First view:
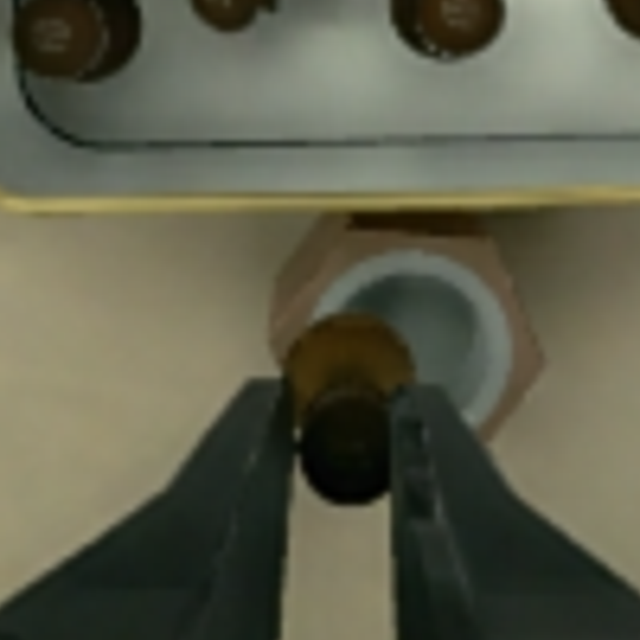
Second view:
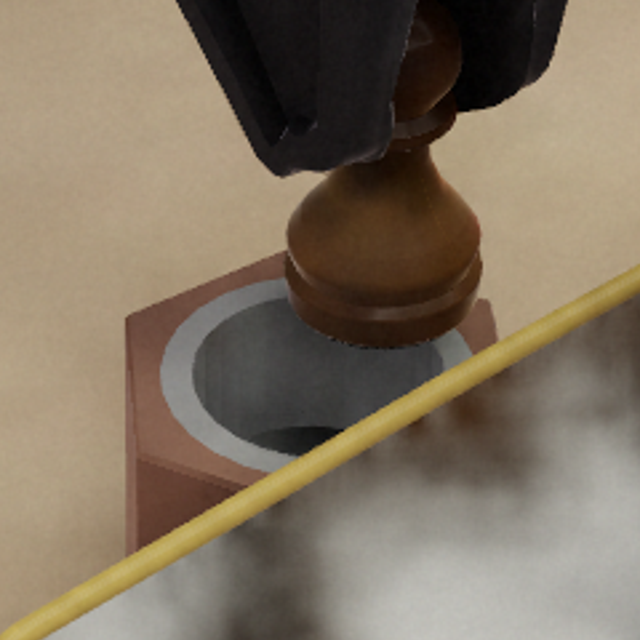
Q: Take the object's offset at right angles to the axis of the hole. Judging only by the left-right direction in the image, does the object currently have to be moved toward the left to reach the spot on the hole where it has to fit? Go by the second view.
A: Yes
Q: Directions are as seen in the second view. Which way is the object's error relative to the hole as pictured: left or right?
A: Right
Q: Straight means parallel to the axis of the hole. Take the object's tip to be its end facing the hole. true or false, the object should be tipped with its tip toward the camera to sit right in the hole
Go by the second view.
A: false
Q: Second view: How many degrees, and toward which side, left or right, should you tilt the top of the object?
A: 1.8 degrees, right
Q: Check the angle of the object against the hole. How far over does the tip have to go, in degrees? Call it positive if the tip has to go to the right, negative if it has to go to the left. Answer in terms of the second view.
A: -1.8°
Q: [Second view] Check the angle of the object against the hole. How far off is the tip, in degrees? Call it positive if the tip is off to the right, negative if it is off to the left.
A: +1.8°
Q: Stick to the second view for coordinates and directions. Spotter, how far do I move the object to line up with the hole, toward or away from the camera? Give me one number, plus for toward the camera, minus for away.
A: +5.7 mm
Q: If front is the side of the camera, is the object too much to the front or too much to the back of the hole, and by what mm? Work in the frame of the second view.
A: Too much to the back, 5.7 mm.
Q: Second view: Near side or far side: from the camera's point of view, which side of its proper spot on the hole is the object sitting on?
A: Far side
